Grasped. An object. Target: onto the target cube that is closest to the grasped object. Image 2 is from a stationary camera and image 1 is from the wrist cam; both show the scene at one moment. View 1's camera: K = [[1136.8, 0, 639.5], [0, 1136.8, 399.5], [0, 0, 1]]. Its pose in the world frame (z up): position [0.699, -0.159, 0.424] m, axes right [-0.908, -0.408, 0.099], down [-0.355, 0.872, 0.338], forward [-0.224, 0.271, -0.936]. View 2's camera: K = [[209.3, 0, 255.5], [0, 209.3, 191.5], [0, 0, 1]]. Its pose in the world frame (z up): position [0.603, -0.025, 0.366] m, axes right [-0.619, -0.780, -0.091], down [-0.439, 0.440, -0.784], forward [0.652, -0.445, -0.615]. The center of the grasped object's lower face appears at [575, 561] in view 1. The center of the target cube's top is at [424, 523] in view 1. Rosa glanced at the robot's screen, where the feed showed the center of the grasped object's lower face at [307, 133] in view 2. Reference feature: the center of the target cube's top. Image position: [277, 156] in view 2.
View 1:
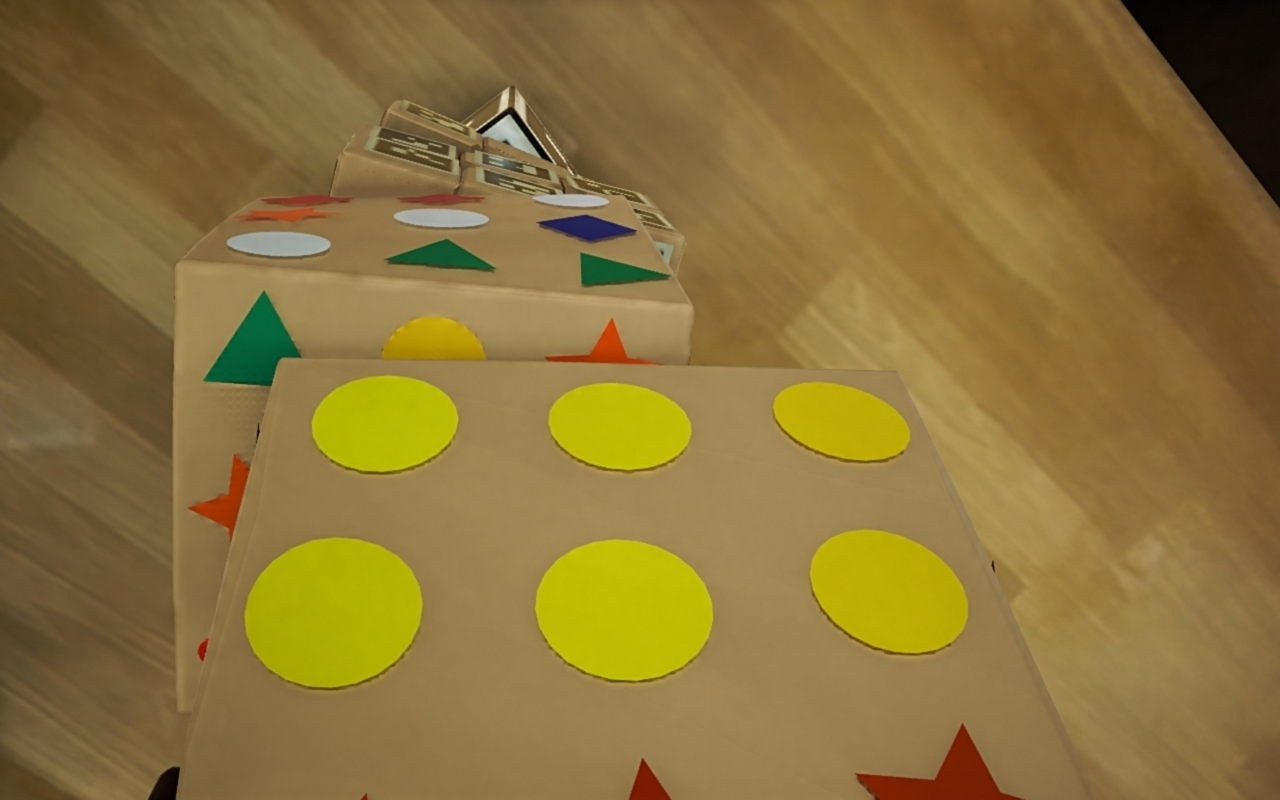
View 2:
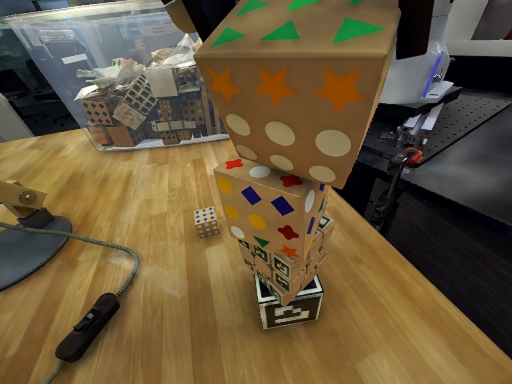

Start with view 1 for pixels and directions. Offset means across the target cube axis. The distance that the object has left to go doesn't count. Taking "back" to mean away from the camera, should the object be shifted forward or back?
back

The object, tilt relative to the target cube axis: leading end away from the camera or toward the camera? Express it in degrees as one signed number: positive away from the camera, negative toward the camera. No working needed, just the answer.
-21.9

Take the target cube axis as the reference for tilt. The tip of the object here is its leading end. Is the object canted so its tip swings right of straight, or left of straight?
Left

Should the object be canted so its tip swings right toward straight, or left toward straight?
Right

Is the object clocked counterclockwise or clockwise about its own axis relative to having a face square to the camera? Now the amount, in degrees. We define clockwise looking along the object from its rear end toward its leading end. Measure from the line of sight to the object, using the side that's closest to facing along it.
10.0° clockwise

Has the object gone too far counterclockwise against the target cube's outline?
Yes

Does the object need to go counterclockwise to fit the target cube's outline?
No

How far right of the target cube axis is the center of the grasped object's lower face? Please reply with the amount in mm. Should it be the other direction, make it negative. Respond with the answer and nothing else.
+16.5

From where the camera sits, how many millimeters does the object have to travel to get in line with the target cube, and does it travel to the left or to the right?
16.5 mm, to the left

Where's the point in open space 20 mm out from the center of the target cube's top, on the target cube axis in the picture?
[408, 612]

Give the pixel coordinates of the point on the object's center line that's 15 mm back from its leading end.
[589, 684]

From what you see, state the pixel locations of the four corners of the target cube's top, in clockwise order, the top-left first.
[164, 260], [698, 309], [638, 739], [172, 720]

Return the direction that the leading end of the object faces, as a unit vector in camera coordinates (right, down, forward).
[-0.13, -0.67, 0.73]

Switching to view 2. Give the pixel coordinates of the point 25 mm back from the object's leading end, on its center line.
[306, 91]

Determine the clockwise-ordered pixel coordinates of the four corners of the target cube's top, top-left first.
[211, 167], [263, 132], [339, 145], [300, 196]

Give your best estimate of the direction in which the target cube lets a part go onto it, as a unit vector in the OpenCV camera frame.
[0.09, 0.78, 0.61]

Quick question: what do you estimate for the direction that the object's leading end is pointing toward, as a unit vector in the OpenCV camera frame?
[0.22, 0.50, 0.84]

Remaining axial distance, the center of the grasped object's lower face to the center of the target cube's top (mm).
15.5 mm

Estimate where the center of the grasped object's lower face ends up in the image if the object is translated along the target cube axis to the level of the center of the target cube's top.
[305, 158]

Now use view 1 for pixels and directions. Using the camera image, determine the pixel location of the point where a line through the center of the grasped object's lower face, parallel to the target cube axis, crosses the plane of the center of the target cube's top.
[569, 498]

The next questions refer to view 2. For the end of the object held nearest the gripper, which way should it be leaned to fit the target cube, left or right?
right

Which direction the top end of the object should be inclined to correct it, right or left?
It should be inclined to the right.
